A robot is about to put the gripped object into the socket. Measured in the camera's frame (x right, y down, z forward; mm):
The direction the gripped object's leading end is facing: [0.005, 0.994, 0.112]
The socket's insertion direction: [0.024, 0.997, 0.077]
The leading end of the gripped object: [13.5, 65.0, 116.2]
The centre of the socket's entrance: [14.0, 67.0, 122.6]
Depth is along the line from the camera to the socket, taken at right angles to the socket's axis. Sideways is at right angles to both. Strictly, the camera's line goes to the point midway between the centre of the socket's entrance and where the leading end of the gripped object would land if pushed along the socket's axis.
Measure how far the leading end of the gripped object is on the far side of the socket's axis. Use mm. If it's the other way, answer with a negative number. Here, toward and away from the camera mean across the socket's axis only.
-6.3

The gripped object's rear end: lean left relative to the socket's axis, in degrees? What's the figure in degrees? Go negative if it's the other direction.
-1

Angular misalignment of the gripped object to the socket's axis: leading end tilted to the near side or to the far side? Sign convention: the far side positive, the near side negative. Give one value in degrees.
2
